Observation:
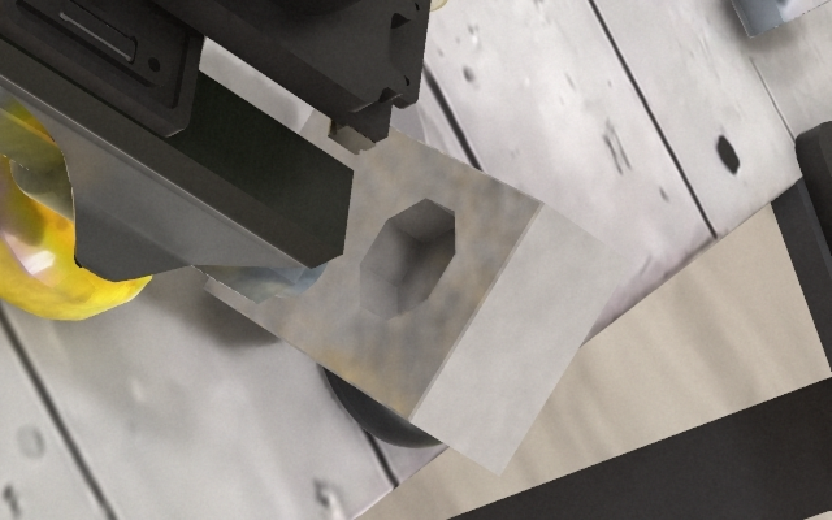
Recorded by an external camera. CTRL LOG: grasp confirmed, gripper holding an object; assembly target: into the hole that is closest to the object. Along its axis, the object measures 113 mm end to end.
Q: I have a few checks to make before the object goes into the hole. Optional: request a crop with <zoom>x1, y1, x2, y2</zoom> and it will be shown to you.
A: <zoom>170, 50, 560, 440</zoom>
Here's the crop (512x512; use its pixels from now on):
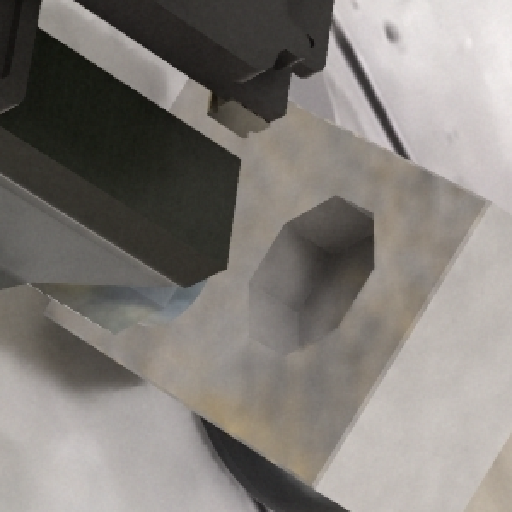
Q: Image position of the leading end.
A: (171, 275)
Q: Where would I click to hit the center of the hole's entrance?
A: (310, 275)
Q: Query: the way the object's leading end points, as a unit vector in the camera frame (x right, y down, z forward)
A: [0.69, 0.43, 0.58]
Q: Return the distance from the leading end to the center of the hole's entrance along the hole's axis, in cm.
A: 1.54 cm
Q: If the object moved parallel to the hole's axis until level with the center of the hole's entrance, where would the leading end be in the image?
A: (230, 312)
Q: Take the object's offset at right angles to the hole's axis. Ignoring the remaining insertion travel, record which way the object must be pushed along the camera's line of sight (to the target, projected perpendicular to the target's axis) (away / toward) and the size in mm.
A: Toward, 15.5 mm
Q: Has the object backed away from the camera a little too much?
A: Yes
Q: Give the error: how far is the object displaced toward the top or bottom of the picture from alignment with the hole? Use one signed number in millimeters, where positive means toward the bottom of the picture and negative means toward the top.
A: +13.7 mm
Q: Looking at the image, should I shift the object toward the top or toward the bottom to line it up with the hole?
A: Shift it toward the top of the image.
